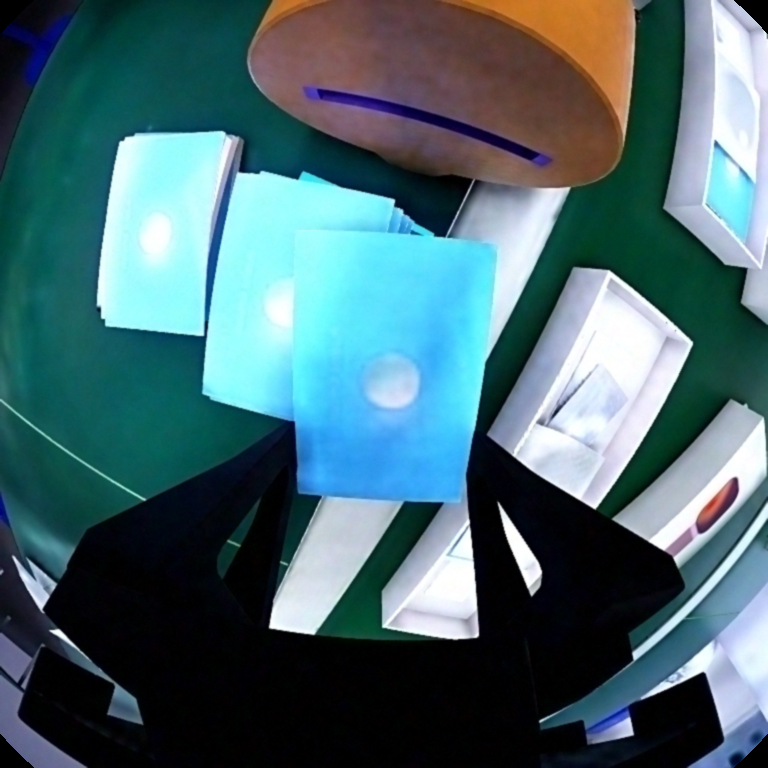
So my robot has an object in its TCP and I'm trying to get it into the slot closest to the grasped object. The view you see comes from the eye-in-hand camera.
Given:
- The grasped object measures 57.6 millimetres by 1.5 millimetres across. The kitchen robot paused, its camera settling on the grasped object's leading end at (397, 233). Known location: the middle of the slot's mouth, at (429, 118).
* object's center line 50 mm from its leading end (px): (386, 402)
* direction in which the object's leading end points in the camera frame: [0.06, -0.95, -0.31]
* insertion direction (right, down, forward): [0.27, -0.91, -0.31]
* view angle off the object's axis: 84 degrees
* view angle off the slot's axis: 65 degrees
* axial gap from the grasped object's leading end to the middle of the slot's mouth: 34.8 mm
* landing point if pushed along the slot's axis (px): (430, 124)
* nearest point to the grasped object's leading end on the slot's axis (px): (396, 231)
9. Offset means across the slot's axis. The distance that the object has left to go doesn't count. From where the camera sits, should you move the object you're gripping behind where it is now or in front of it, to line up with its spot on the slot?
In front
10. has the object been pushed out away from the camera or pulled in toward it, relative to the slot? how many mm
pushed out away from the camera, 4.5 mm
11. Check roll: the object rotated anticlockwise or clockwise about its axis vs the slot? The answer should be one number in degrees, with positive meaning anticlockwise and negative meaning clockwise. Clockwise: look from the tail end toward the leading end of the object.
+1
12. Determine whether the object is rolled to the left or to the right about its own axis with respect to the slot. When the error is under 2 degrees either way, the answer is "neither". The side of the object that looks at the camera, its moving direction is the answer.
neither
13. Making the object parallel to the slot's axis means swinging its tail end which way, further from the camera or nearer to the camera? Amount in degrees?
further, 1 degree
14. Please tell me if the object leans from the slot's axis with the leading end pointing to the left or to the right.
left
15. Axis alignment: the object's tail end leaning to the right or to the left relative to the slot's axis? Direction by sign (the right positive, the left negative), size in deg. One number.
+12
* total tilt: 12 degrees
